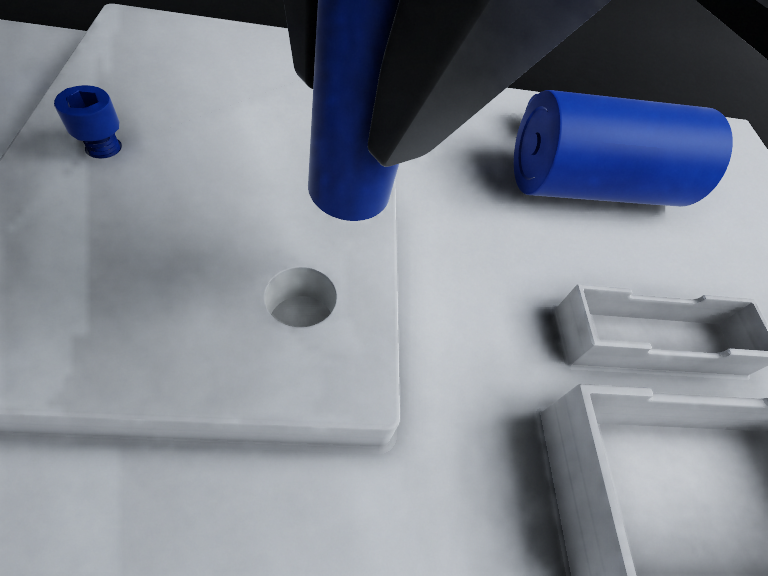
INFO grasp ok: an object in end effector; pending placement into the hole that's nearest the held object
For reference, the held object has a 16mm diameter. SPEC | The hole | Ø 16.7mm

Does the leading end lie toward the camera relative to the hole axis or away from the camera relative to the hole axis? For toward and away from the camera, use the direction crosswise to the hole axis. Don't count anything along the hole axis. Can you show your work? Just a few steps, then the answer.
Leading end at (349, 190), hole at (301, 295)
Gap along the axis ≈ 29.9 mm
Pushed straight in, it lands at (339, 276)
Its miss has a component of 20.9 px away from the camera
Scale that way ≈ 3.41 px/mm
Offset = 20.9 / 3.41 = 6.1 mm
So: away

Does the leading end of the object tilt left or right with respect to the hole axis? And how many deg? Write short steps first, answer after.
Leading end at (349, 190)
30 mm back along its center line: (373, 44)
If it were straight, that would be at (365, 37)
The difference has a component of 7.9 px right
At about 7.1 px/mm, that's 7.9 / 7.1 = 1.1 mm
Its top leans asin(1.1 / 30) = 2° that way, so its leading end points left
So: left, 2°

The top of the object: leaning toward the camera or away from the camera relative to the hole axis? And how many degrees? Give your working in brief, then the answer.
If it were straight, the object would be seen about 45° from end-on
It's seen about 43° from end-on
Its top leans 45 - 43 = 2° toward the camera, so its leading end points away from the camera
So: toward, 2°

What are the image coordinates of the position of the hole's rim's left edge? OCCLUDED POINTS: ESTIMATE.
(264, 294)

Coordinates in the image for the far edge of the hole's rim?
(303, 267)

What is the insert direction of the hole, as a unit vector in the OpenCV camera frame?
[-0.14, 0.55, 0.83]

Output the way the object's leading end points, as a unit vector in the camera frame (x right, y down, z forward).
[-0.18, 0.50, 0.85]

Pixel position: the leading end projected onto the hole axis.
(299, 210)

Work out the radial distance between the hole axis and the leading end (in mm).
11.0 mm
